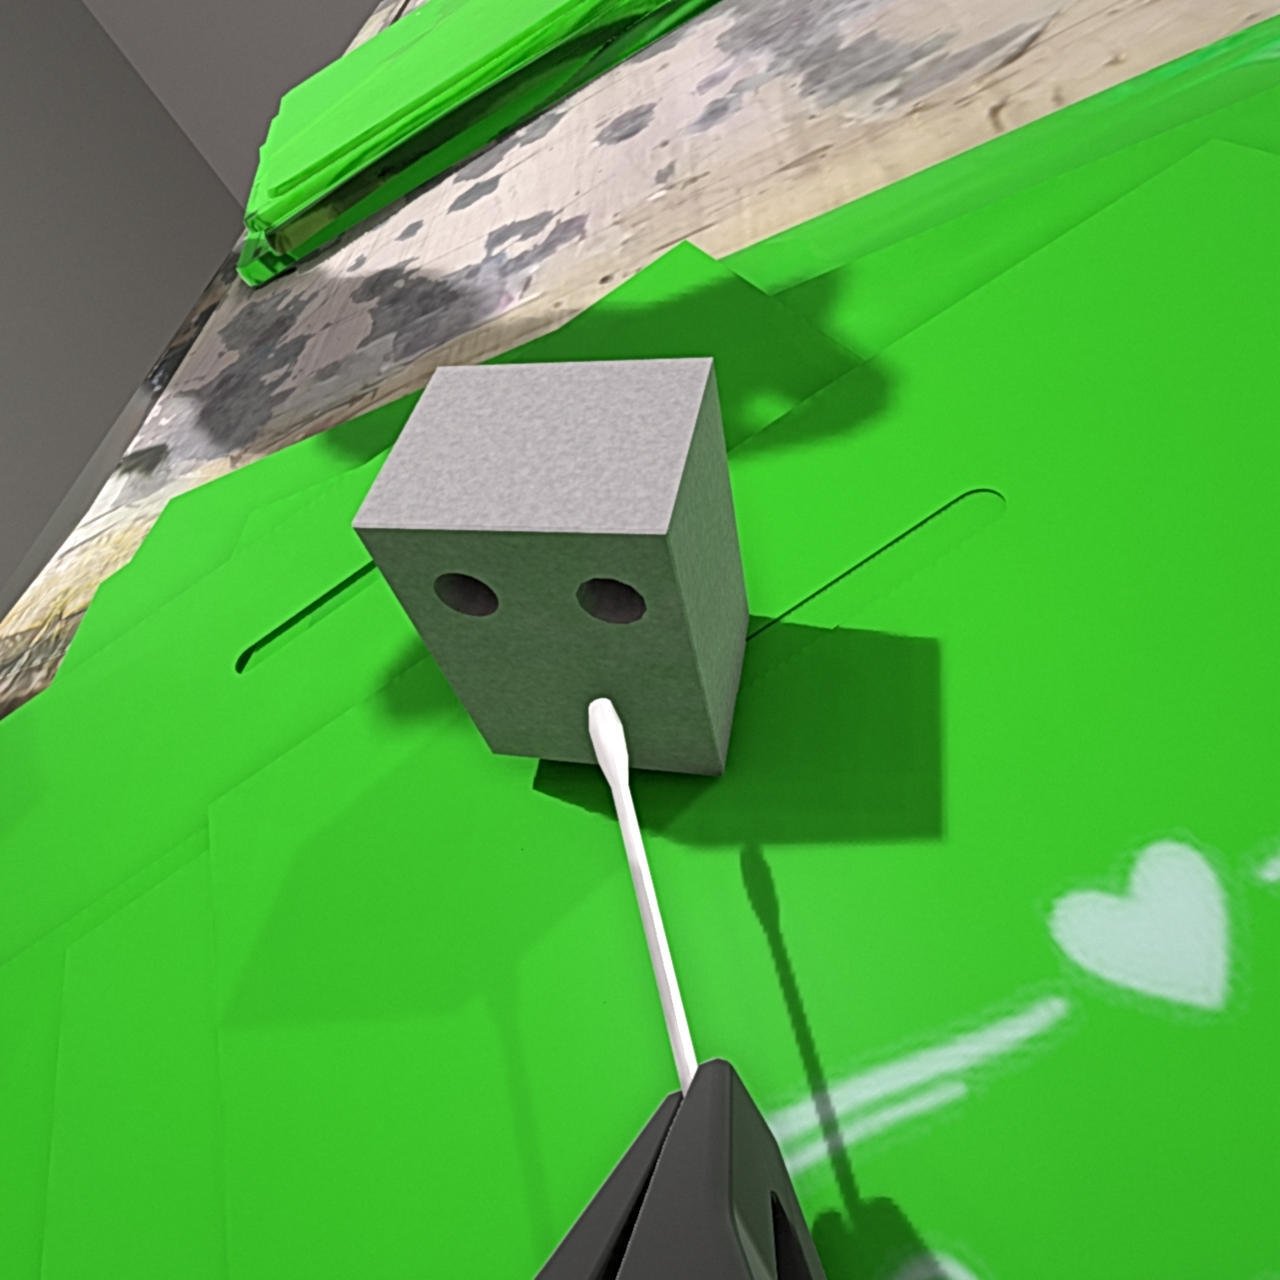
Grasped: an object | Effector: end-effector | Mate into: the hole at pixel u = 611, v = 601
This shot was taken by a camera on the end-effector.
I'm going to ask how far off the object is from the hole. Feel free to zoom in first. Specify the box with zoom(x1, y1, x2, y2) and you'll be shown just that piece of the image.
zoom(400, 530, 750, 880)
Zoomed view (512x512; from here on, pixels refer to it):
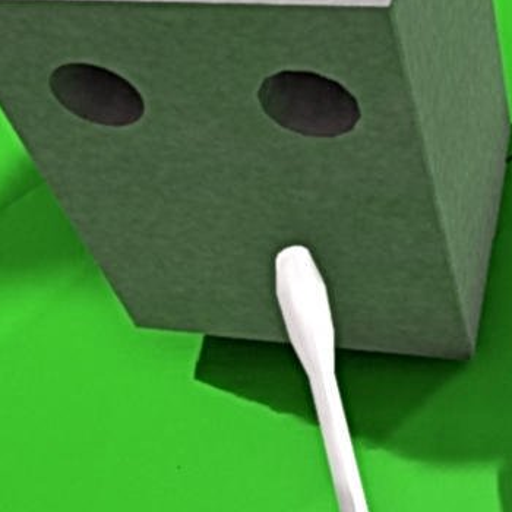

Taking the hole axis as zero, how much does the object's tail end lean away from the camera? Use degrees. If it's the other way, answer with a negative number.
-9

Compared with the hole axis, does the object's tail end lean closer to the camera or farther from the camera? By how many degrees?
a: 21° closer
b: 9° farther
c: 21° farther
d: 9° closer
d

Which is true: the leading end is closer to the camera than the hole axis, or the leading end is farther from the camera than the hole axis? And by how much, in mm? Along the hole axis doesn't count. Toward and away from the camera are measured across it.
16.6 mm farther

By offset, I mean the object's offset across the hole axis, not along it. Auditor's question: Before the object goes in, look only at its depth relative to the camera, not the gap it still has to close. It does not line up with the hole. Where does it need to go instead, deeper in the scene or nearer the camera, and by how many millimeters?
Nearer the camera, 16.6 mm

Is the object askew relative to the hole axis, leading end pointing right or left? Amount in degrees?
23° left
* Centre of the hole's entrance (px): (308, 104)
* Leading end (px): (290, 247)
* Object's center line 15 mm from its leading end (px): (320, 369)
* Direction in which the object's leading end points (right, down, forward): [-0.22, -0.75, 0.62]
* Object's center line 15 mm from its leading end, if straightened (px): (255, 374)
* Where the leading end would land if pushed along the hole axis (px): (304, 199)
